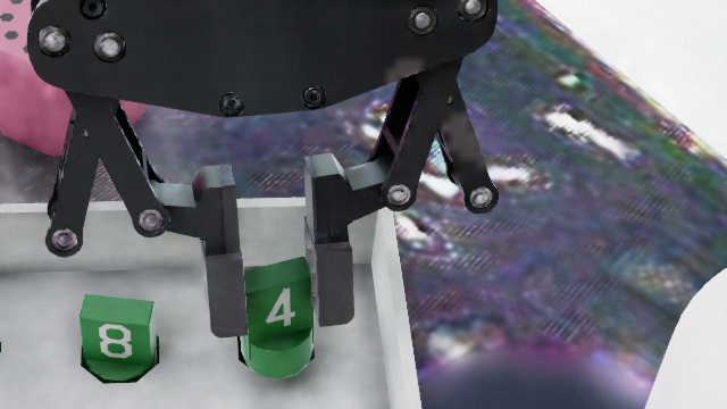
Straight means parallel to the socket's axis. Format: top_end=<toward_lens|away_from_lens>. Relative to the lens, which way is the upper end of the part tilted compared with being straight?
top_end=away_from_lens
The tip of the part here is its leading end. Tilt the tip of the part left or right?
Left
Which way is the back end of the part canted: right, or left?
It's canted left.
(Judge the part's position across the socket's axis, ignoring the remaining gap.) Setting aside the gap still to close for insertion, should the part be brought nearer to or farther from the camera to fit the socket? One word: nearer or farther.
farther
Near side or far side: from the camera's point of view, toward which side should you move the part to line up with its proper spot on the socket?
Far side
